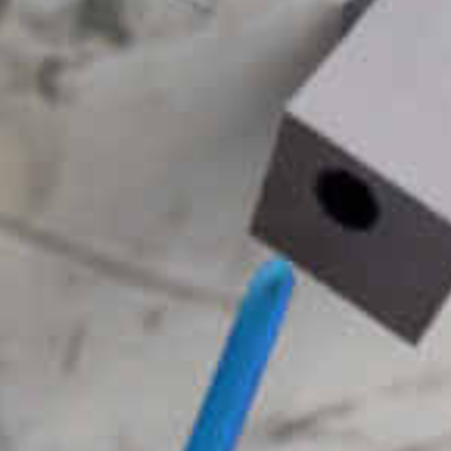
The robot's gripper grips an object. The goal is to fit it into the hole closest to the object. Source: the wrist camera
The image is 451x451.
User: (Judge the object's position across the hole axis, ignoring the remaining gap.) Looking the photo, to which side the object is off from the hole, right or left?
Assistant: Left
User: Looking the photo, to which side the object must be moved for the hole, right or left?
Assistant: Right
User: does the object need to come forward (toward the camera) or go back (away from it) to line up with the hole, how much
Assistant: forward, 2.3 mm
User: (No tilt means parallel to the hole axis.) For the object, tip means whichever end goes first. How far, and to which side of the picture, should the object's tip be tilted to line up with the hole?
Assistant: 16° to the right
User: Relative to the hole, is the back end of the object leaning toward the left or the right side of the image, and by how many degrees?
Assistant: Toward the right side, 16 degrees
